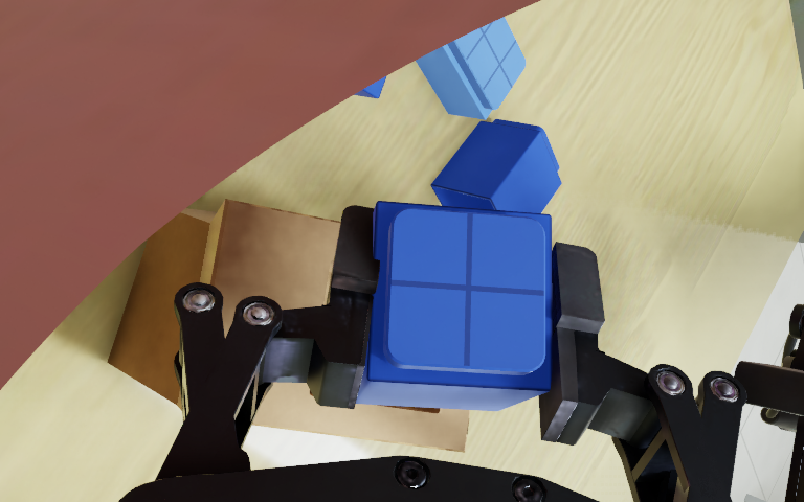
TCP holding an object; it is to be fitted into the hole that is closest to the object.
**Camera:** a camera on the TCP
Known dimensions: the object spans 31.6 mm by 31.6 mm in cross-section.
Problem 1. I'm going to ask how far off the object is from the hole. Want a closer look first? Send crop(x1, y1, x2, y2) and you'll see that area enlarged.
crop(230, 152, 580, 502)
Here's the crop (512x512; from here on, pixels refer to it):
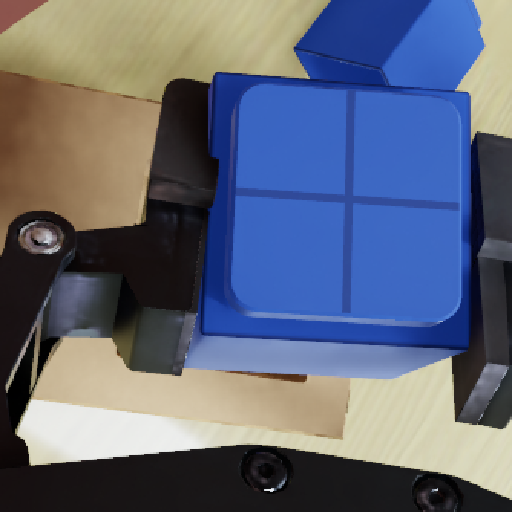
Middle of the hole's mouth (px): [227, 271]
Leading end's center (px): [290, 264]
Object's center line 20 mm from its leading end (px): [313, 238]
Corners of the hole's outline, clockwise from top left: [147, 157], [332, 191], [306, 383], [115, 356]
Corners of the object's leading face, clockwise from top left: [187, 151], [398, 166], [395, 380], [175, 368]
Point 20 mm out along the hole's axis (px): [262, 269]
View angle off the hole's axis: 16°
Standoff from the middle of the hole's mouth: 33.6 mm
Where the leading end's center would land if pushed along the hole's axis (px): [226, 267]
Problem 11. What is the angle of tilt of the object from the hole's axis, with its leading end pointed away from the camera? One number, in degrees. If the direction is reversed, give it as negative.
9
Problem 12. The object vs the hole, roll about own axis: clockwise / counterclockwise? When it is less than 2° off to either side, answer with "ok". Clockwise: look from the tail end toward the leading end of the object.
Counterclockwise
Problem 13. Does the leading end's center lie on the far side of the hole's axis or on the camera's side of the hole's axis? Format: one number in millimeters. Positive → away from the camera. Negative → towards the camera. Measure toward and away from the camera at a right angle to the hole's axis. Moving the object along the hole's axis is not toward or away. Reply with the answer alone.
0.0
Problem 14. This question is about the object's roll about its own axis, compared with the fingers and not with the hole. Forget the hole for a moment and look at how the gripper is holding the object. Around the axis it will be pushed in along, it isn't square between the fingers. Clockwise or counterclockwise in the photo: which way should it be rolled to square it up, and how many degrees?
clockwise, 6 degrees
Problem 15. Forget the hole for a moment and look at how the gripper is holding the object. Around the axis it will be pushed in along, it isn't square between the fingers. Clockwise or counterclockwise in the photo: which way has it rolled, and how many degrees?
counterclockwise, 6 degrees
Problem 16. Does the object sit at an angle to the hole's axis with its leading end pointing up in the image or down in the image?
Down
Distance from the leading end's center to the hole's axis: 0.6 mm
